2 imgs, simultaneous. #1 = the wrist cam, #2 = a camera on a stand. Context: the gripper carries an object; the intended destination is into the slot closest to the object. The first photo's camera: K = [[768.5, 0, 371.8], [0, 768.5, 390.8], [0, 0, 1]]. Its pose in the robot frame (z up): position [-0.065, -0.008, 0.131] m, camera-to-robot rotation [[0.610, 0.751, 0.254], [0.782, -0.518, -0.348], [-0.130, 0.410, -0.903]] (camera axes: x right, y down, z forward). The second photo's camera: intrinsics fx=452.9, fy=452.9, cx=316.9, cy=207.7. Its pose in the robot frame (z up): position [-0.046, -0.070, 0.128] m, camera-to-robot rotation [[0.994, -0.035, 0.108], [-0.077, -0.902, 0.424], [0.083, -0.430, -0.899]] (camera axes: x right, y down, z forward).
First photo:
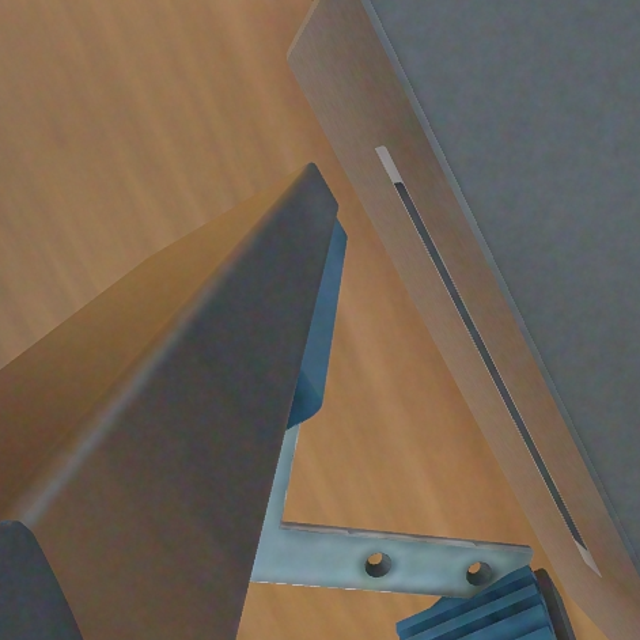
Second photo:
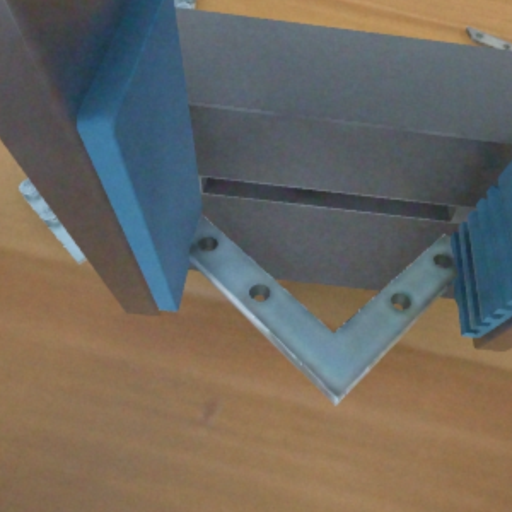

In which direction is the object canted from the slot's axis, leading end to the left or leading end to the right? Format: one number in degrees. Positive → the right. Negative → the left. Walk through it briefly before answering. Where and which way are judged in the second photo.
Leading end at (326, 226)
30 mm back along its center line: (334, 369)
If it were straight, that would be at (318, 367)
The difference has a component of 16.4 px to the right
At about 6.69 px/mm, that's 16.4 / 6.69 = 2.5 mm
Its rear end leans asin(2.5 / 30) = 5° that way, so its leading end points to the left
=> -5
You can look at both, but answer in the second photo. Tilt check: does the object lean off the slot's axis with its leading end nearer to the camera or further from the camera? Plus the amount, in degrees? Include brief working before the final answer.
If it were straight, the object would be seen about 45° from end-on
It's seen about 45° from end-on
Its rear end leans 45 - 45 = 0°
=> 0°
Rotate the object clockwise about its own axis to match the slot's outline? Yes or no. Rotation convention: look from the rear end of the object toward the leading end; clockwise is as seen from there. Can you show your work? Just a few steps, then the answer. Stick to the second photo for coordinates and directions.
Across its leading end, its midline runs from (195, 216) to (448, 236)
Matched to the slot, that would run from (195, 219) to (450, 233)
So it's rolled about 2° clockwise
=> No
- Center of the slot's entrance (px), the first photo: (497, 379)
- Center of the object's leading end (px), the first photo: (441, 410)
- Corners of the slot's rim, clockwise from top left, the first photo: (393, 182), (402, 182), (589, 553), (574, 539)
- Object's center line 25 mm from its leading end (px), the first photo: (275, 527)
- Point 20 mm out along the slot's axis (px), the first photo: (358, 462)
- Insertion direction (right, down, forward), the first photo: [0.86, -0.51, 0.06]
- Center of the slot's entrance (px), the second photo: (329, 199)
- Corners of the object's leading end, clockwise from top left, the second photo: (195, 212), (450, 233), (447, 240), (195, 219)
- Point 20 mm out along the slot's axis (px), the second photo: (325, 273)
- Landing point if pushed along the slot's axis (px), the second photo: (327, 200)
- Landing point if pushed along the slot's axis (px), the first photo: (496, 377)
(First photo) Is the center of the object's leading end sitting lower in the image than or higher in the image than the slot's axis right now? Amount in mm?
Higher, 0.3 mm
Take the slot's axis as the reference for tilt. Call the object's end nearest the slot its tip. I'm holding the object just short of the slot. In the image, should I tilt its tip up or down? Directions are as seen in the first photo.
Down
